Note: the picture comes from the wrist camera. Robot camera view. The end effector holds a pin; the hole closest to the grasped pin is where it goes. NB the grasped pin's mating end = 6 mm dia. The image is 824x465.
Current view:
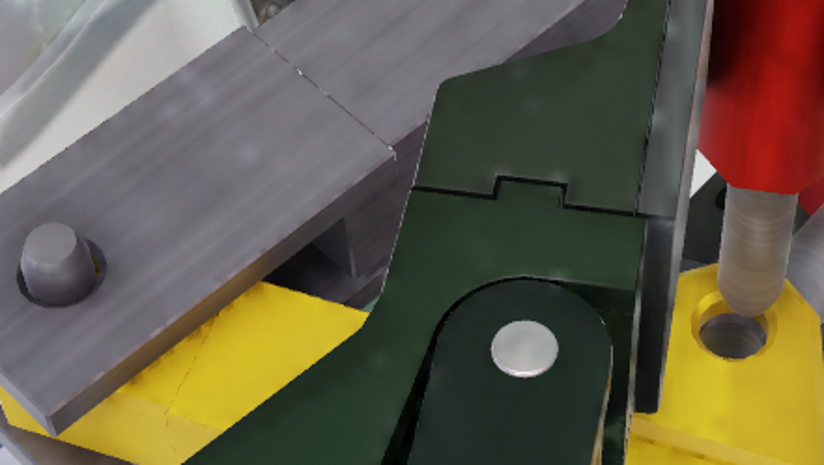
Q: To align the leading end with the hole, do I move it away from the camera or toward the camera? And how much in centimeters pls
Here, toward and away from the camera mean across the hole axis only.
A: toward, 0.2 cm

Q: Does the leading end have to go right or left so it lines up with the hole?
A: left

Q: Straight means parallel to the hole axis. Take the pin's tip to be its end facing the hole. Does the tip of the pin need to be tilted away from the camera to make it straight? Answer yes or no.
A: no
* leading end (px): [748, 295]
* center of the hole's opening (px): [734, 325]
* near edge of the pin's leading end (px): [745, 321]
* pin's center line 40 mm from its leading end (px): [784, 27]
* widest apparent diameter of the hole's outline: 72 px
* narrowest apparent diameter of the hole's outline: 60 px
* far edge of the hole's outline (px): [737, 296]
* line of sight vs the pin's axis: 31°
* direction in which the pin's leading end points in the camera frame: [-0.05, 0.58, 0.81]
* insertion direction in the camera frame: [-0.06, 0.63, 0.77]
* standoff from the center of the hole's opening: 0.2 cm
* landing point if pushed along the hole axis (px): [746, 309]
